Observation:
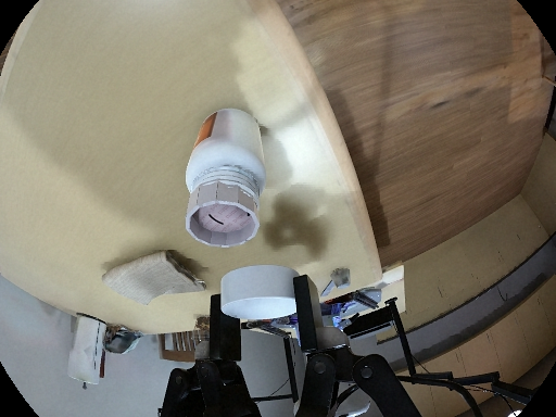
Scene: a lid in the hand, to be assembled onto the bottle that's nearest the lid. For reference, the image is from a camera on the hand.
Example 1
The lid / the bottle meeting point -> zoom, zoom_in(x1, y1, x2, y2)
zoom_in(160, 110, 370, 320)
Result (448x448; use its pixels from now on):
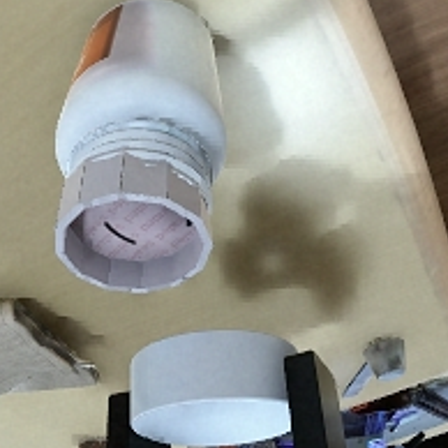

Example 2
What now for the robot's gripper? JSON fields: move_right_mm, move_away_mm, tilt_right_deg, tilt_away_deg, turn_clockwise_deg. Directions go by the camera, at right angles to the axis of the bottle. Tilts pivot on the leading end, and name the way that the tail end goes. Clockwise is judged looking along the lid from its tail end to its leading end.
{"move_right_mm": -19.5, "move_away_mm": -25.9, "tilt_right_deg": 1, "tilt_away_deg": -1, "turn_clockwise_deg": 0}

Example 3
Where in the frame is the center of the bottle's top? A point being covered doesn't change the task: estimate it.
[132, 250]

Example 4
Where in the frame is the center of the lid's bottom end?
[215, 366]

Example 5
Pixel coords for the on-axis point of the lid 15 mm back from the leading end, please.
[219, 420]

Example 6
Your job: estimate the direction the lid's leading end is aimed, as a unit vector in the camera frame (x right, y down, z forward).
[-0.10, -0.74, 0.66]

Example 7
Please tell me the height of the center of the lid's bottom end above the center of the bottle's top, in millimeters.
19.4 mm

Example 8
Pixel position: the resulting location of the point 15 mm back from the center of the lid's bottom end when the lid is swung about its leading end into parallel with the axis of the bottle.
[221, 420]
